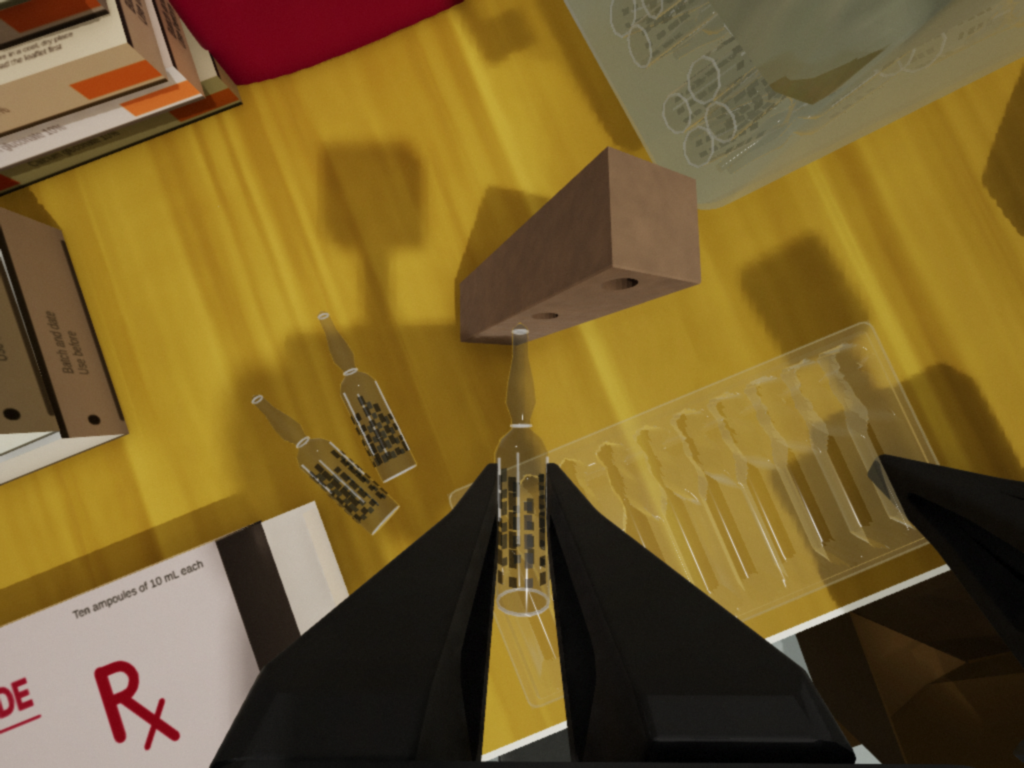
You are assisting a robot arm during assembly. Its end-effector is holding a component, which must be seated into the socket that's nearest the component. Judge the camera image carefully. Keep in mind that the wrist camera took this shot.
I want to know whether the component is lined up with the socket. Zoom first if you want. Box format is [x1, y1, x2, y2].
[430, 280, 600, 450]
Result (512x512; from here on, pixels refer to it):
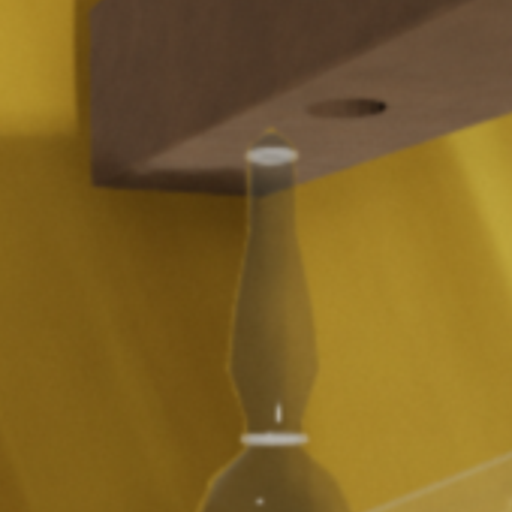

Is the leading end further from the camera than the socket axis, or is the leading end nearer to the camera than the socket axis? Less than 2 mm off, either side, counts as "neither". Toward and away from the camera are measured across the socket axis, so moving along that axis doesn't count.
Nearer

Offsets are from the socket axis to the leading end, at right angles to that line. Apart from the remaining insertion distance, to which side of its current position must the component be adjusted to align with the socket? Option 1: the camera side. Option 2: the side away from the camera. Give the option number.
2

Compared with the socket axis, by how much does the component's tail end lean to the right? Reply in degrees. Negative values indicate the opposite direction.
-0.7

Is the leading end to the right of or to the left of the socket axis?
Left
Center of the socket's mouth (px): (345, 108)
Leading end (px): (271, 127)
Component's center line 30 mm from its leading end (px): (274, 419)
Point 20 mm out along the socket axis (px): (350, 294)
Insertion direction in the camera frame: [-0.02, -1.00, 0.06]
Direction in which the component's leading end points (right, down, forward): [-0.01, -1.00, 0.07]
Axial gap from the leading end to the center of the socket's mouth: 2.9 mm
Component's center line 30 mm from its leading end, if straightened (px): (278, 418)
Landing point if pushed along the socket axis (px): (270, 99)
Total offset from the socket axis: 9.4 mm
